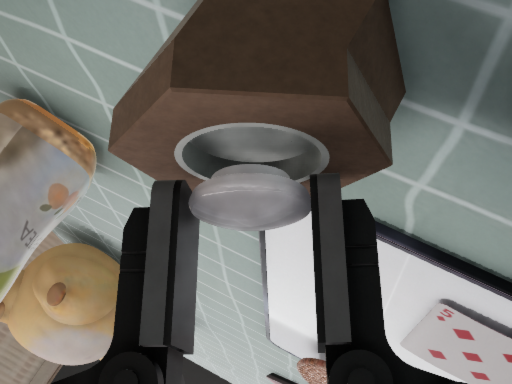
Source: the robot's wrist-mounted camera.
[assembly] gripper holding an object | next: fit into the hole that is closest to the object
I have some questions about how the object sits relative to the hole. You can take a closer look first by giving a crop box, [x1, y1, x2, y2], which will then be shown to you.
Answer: [70, 30, 360, 320]
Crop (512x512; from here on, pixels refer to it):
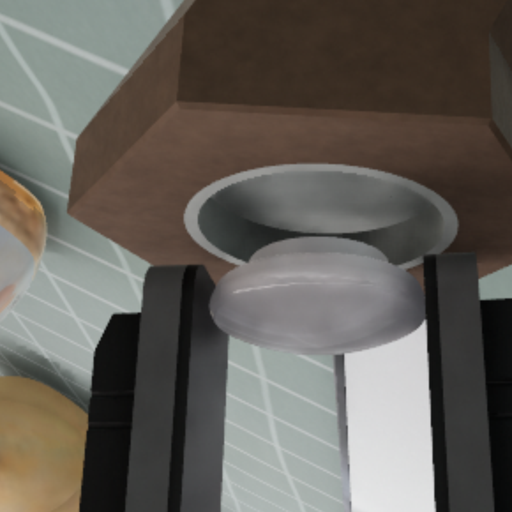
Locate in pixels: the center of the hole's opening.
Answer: (321, 228)
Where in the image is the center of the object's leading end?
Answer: (318, 265)
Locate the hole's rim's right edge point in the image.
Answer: (443, 232)
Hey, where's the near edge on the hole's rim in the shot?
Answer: (323, 170)
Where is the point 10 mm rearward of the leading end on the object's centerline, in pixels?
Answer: (318, 333)
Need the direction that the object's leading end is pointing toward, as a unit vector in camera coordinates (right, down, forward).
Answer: [0.00, -0.93, 0.37]
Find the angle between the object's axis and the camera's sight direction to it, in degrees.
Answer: 67°
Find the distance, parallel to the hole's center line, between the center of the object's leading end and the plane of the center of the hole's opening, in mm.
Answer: 4.6 mm
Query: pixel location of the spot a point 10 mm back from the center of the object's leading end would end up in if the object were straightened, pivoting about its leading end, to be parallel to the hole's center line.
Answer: (316, 333)
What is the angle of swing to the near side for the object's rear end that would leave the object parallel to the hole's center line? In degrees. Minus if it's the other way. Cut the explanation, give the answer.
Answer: 0
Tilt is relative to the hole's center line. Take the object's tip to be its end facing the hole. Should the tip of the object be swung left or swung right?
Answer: It should be swung right.
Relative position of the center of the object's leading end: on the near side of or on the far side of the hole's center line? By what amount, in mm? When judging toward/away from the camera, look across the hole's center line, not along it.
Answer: far side, 2.0 mm
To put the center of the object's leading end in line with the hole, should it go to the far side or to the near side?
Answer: near side
